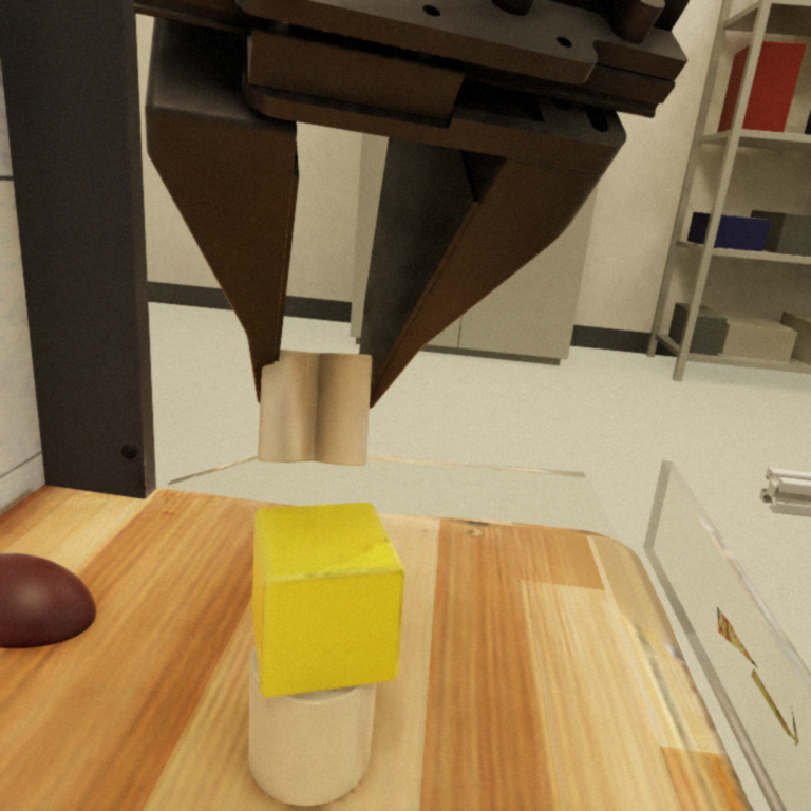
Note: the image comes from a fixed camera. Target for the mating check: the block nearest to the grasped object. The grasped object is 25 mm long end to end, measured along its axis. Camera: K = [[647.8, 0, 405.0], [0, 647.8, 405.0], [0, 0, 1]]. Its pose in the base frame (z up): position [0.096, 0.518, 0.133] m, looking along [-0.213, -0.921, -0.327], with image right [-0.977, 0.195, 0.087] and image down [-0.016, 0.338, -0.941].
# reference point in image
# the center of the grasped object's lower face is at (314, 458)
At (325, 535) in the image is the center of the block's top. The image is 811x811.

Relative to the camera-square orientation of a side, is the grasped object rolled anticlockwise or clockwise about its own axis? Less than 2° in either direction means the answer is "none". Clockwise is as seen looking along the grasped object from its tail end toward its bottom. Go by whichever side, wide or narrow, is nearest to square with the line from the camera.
Clockwise

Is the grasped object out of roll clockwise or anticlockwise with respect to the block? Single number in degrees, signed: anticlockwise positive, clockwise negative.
-12.5

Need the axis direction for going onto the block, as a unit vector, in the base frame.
[0.00, 0.00, -1.00]

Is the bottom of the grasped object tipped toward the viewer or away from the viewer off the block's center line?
Toward

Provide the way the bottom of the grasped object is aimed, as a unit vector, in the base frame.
[0.03, 0.30, -0.95]

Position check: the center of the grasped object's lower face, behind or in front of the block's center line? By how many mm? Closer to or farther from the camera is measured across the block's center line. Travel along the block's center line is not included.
Behind, 19.8 mm

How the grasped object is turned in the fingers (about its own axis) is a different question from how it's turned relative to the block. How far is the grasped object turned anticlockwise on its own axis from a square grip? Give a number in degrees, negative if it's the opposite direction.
-13.3

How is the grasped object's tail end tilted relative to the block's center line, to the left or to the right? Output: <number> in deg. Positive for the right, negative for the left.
0.2
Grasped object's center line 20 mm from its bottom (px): (319, 374)
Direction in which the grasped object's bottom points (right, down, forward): [-0.05, 1.00, 0.02]
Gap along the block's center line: 9.2 mm
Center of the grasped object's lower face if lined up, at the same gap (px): (327, 497)
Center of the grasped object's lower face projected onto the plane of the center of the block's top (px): (313, 492)
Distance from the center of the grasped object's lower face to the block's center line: 20.1 mm
